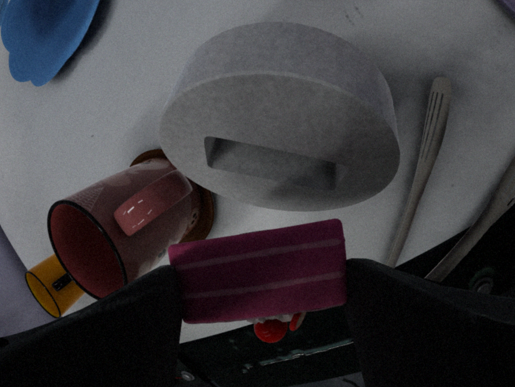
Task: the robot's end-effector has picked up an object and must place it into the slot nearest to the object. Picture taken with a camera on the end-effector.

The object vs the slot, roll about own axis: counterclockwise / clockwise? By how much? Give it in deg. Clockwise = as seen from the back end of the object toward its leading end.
10° counterclockwise

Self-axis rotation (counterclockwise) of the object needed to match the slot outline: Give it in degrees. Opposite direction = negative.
-10

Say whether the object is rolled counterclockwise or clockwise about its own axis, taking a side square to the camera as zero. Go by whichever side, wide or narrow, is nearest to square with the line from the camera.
counterclockwise

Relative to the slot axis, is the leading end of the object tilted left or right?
left

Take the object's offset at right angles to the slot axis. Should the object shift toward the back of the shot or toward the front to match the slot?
Toward the back

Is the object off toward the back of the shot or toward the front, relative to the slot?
Toward the front

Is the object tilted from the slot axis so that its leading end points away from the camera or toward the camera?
toward

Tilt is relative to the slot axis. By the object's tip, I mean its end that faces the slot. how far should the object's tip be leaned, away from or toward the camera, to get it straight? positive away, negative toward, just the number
+14°

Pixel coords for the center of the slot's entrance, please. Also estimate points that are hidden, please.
(275, 166)

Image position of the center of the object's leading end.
(257, 231)

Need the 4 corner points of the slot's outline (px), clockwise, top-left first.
(203, 135), (353, 165), (332, 192), (207, 167)

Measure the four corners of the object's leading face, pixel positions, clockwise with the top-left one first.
(166, 242), (344, 216), (331, 221), (189, 242)

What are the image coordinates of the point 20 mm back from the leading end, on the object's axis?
(263, 279)

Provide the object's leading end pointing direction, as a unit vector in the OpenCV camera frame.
[-0.14, -0.98, 0.15]

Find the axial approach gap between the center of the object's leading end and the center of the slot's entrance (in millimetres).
36.5

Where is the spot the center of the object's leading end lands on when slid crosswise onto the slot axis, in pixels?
(263, 238)

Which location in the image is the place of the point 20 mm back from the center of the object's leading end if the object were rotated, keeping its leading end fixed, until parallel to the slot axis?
(248, 279)

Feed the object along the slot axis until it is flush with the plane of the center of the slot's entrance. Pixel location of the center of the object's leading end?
(270, 156)
